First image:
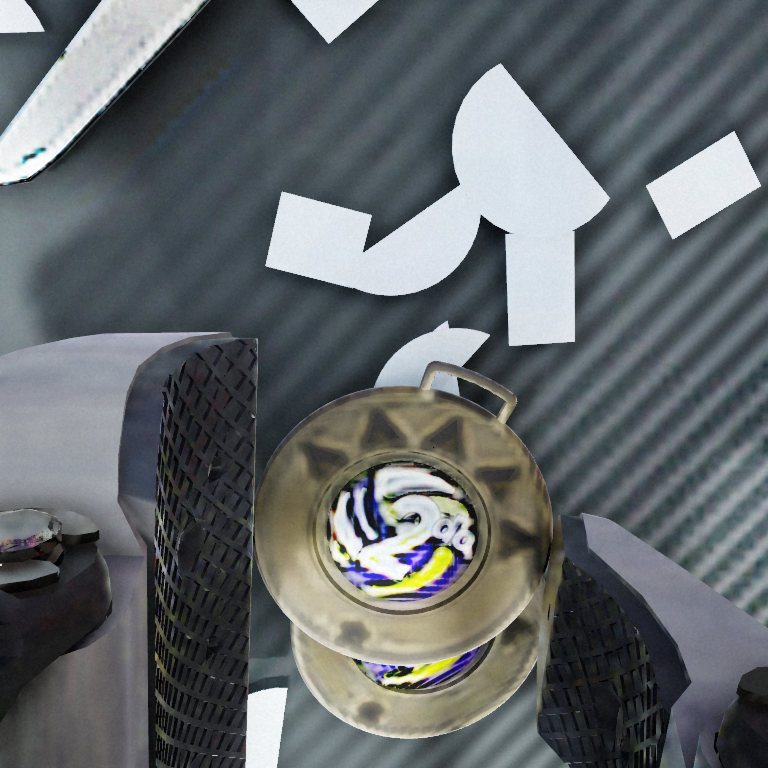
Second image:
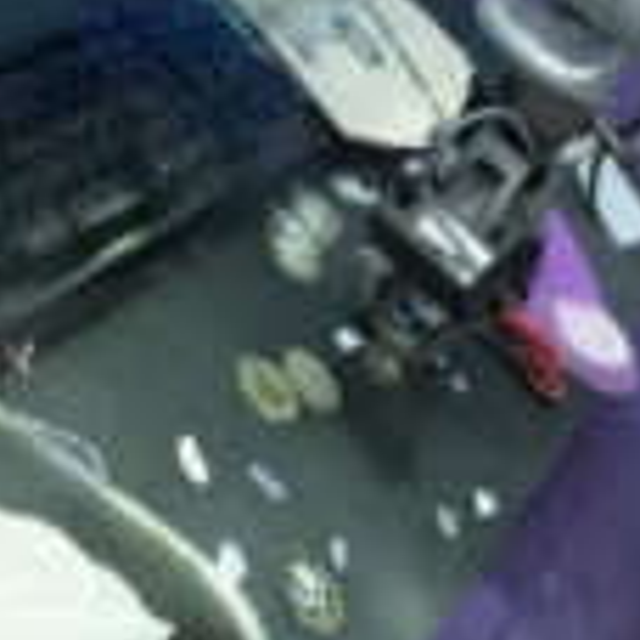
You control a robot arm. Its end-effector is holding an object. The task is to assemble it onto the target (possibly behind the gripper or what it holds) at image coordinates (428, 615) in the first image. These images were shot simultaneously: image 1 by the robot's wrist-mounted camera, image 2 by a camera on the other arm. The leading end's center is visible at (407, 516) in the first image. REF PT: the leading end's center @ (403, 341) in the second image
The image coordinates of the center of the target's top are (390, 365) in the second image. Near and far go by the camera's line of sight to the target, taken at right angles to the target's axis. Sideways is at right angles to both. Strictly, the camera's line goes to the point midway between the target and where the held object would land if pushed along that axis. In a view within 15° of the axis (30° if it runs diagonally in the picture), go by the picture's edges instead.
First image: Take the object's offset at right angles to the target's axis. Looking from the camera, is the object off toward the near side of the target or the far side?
Near side
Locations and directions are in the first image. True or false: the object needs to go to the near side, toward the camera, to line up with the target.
False
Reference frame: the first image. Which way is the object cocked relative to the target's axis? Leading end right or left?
Right
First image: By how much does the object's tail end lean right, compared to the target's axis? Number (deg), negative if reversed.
-8
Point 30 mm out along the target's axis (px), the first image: (481, 762)
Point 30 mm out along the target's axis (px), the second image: (420, 329)
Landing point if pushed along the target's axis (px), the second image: (396, 350)
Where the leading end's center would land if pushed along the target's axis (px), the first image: (398, 494)
